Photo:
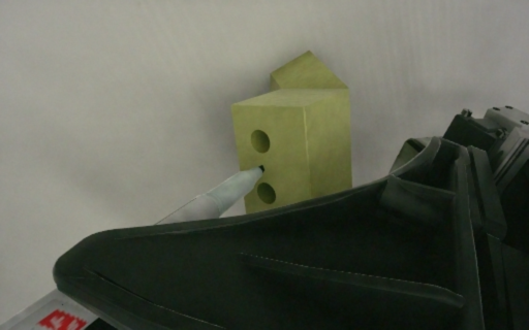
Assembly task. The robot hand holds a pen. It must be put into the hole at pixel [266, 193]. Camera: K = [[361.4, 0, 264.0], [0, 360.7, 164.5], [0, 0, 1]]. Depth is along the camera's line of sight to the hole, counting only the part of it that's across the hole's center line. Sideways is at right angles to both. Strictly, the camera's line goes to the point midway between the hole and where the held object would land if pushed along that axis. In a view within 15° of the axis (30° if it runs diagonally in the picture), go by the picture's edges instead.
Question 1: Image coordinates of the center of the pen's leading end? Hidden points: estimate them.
(263, 168)

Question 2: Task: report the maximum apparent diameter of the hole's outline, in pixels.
23

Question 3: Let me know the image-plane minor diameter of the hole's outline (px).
16

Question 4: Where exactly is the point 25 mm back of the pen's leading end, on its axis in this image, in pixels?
(223, 196)

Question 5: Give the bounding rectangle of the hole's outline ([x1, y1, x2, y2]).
[257, 182, 275, 204]

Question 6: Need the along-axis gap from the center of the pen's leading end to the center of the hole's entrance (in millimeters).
2

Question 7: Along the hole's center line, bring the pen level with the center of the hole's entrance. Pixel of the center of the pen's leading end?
(266, 166)

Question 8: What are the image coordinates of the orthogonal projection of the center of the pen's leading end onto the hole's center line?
(263, 195)

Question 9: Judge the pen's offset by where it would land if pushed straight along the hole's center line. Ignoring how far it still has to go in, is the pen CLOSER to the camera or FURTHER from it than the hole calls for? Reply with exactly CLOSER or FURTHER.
CLOSER

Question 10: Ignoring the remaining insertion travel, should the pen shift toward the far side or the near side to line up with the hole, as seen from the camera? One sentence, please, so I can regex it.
It should shift toward the far side.

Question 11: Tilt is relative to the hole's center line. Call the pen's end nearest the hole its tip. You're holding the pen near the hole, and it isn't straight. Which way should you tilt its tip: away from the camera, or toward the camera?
toward

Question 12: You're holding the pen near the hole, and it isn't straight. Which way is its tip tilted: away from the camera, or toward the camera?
away

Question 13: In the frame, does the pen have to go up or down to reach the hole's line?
It has to go down in the frame.

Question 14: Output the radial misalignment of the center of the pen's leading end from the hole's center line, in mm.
12
